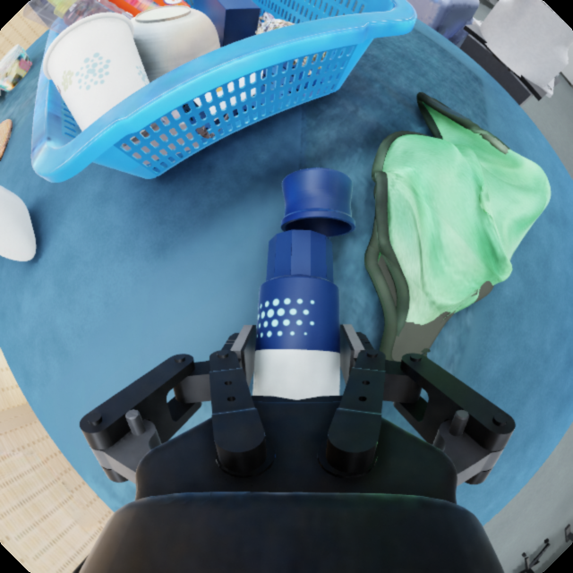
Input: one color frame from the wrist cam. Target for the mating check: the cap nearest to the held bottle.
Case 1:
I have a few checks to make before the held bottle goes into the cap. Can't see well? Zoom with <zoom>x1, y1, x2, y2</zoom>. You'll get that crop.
<zoom>170, 180, 450, 460</zoom>
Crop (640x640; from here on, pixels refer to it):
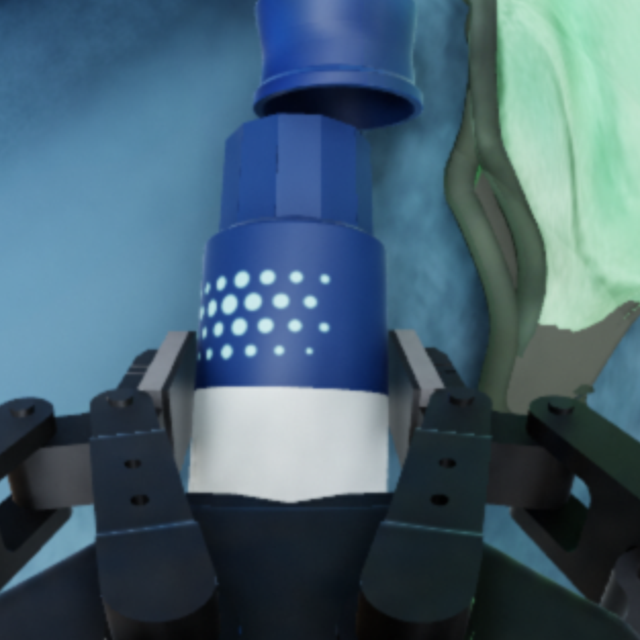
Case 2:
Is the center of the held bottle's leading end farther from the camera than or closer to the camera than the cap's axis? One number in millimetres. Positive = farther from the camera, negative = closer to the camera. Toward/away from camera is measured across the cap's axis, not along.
+5
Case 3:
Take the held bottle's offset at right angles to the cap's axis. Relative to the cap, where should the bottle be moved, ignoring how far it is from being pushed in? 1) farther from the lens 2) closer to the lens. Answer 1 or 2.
2
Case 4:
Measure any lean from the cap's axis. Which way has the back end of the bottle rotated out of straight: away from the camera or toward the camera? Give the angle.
Toward the camera, 15°
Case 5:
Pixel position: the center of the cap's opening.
(338, 111)
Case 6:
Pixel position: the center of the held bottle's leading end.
(297, 150)
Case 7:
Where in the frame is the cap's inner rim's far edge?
(335, 130)
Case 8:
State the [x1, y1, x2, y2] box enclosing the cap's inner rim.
[261, 87, 415, 129]
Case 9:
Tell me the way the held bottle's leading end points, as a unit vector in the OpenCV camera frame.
[0.04, -0.94, 0.33]
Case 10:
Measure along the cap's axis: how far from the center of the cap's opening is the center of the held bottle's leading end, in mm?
10 mm
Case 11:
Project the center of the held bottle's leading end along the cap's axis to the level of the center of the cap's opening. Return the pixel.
(297, 116)
